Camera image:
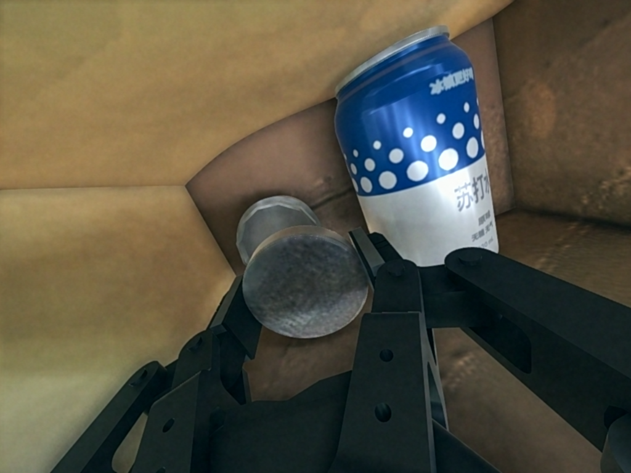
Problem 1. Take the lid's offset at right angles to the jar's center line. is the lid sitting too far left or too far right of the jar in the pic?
too far right

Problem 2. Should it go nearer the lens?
Yes

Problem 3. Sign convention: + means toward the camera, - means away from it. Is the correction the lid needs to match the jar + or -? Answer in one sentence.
The correction is +.

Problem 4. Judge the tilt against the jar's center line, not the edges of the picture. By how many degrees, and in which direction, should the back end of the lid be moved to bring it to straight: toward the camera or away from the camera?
5°, toward the camera

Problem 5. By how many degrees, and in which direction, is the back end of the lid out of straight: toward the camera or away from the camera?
5°, away from the camera

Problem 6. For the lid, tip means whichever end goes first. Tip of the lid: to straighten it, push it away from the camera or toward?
Away
